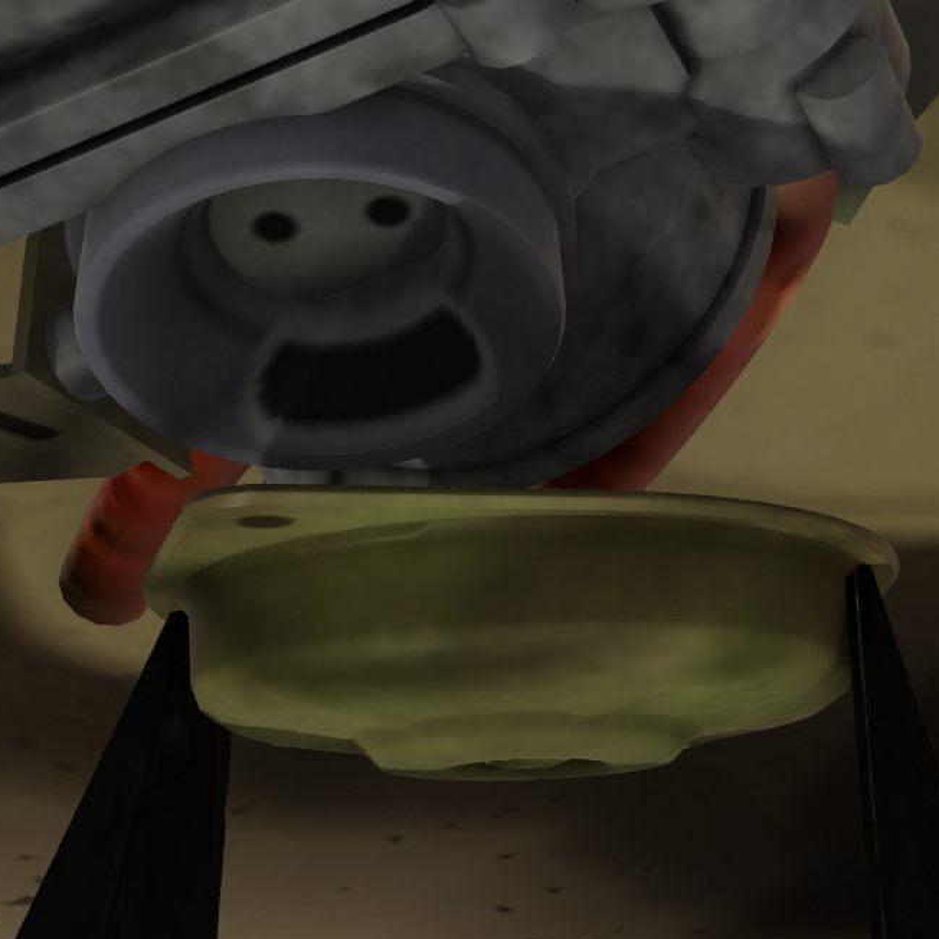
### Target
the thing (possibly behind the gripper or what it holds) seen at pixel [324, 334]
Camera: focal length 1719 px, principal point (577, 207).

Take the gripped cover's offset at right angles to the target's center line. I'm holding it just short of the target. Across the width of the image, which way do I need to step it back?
To the left.
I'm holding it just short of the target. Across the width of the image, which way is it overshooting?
To the right.
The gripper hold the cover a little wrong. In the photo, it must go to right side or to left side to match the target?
Left side
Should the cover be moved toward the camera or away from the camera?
toward the camera
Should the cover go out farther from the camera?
No
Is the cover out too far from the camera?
Yes
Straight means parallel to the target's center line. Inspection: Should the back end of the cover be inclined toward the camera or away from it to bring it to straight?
The back end should be inclined 19° toward the camera.
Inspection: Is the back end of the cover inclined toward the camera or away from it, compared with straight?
The back end is inclined 19° away from the camera.
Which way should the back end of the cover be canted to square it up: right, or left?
It should be canted right.
